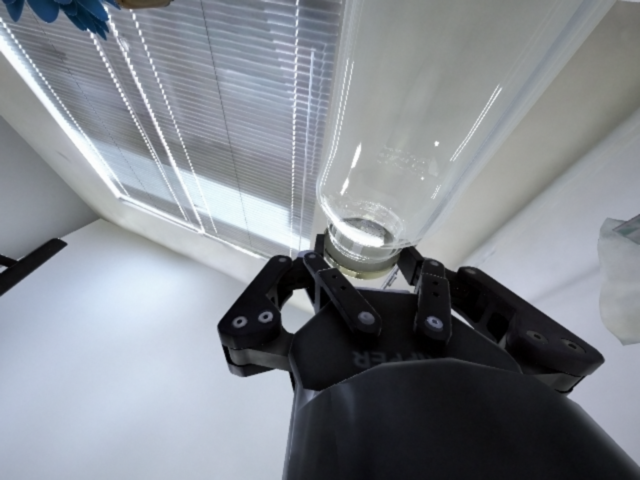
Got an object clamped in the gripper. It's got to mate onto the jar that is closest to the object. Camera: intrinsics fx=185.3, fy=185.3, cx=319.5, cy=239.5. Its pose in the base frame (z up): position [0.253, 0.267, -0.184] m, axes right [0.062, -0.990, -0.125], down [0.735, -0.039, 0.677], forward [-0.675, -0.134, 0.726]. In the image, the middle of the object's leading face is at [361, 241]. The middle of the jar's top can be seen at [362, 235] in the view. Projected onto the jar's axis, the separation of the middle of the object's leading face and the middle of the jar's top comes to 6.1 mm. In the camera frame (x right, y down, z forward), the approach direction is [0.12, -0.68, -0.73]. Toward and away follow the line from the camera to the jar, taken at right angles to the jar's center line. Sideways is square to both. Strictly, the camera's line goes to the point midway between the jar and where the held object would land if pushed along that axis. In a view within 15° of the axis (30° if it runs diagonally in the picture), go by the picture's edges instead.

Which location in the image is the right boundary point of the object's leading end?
[400, 254]

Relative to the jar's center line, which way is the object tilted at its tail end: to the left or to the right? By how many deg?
Right, 4°

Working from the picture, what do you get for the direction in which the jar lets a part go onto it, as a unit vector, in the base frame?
[0.00, 0.00, -1.00]

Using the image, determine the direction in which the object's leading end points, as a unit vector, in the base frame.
[-0.03, 0.06, -1.00]

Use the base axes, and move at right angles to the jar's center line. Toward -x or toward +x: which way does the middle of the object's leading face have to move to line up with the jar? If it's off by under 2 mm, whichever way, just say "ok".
ok

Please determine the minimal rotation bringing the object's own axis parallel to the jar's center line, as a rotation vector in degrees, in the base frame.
[-3, -2, 0]

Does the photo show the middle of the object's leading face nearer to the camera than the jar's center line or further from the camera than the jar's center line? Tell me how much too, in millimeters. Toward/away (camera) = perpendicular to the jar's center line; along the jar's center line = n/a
0 mm

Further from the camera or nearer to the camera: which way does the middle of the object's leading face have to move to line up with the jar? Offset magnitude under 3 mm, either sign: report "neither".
neither
